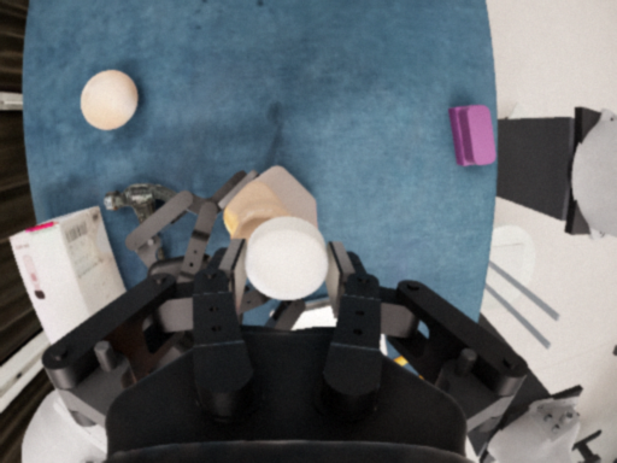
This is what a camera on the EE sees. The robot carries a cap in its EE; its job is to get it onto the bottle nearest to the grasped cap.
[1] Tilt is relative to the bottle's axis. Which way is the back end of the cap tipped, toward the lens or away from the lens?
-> Away from the lens
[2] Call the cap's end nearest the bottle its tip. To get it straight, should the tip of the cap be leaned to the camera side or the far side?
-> Lean it 11° to the far side.
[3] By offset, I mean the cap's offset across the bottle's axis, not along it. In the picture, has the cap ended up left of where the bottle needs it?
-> No
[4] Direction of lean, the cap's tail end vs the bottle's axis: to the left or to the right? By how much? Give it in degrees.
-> Right, 7°
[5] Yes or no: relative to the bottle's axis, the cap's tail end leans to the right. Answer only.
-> Yes
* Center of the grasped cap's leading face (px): [287, 251]
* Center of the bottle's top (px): [263, 245]
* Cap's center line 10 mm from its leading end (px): [286, 262]
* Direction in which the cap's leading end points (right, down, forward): [-0.04, -0.48, 0.88]
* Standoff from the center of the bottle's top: 8 mm
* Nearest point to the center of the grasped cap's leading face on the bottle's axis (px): [260, 250]
